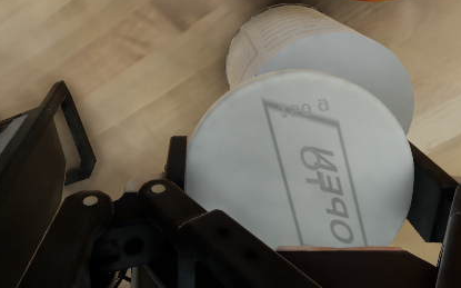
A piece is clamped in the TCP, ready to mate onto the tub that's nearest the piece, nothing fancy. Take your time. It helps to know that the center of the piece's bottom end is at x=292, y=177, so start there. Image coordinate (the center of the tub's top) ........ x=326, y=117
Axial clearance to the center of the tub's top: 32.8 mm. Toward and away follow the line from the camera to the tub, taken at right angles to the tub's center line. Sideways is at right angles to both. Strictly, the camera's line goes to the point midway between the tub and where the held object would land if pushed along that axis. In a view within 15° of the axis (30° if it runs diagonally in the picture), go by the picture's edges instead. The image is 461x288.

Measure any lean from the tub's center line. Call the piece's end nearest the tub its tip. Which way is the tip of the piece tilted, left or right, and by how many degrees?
Left, 5.4 degrees
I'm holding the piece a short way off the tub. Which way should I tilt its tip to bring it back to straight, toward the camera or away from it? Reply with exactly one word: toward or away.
toward
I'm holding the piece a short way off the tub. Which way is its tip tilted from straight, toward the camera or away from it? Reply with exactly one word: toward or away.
away
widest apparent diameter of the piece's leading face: 222 px
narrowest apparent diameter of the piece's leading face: 205 px
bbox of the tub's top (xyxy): [240, 33, 414, 189]
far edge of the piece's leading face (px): x=344, y=263
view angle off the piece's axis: 23.5°
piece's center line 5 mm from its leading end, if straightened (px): x=295, y=185
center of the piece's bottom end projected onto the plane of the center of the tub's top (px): x=276, y=138
